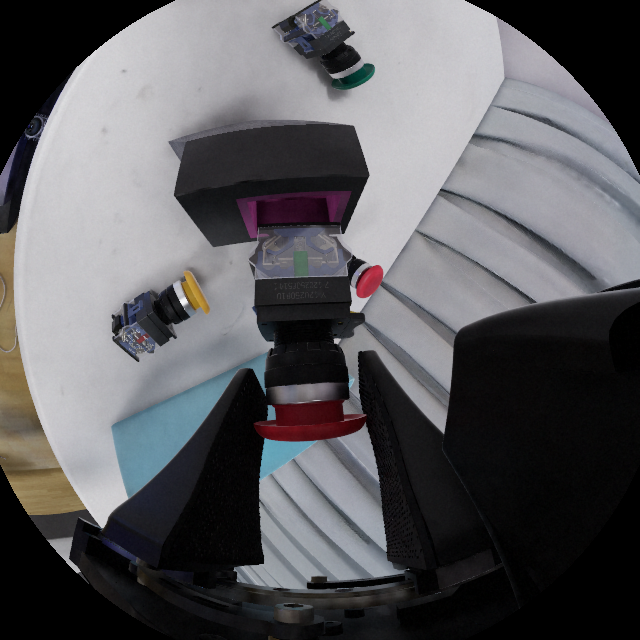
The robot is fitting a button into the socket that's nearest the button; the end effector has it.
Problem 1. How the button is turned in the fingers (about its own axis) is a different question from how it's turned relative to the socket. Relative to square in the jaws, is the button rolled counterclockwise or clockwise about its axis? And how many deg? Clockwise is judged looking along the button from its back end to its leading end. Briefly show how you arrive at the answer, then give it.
Across its leading end, its midline runs from [261, 246] to [336, 243]
Square in the fingers, that would run from [263, 250] to [336, 239]
So it's rolled about 11° clockwise
Answer: 11° clockwise
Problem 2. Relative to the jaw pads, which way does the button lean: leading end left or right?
right
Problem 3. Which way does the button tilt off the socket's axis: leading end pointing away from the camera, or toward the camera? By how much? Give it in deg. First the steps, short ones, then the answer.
If it were straight, the button would be seen about 66° from end-on
It's seen about 53° from end-on
Its back end leans 66 - 53 = 13° toward the camera, so its leading end points away from the camera
Answer: 13° away
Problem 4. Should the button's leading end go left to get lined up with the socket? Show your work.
Leading end at [299, 244], socket at [294, 215]
Gap along the axis ≈ 15.2 mm
Pushed straight in, it lands at [296, 214]
Its miss has a component of 1.9 px right
Scale that way ≈ 2.19 px/mm
Offset = 1.9 / 2.19 = 0.9 mm
Answer: yes
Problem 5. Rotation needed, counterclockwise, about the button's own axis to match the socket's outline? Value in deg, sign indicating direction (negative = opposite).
0
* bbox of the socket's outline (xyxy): [246, 195, 341, 234]
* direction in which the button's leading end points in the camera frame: [-0.07, -0.94, 0.32]
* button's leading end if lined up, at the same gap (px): [297, 245]
